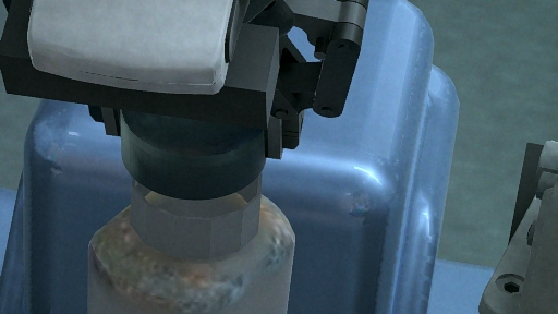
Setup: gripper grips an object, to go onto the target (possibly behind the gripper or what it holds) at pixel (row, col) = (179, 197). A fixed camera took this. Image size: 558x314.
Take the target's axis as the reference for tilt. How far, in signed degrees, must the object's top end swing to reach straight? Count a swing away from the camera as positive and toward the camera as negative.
+4.3°
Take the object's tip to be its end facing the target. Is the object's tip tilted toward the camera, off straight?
No.
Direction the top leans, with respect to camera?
Toward the camera.
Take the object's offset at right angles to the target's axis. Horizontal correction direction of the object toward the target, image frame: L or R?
R
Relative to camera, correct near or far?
Near
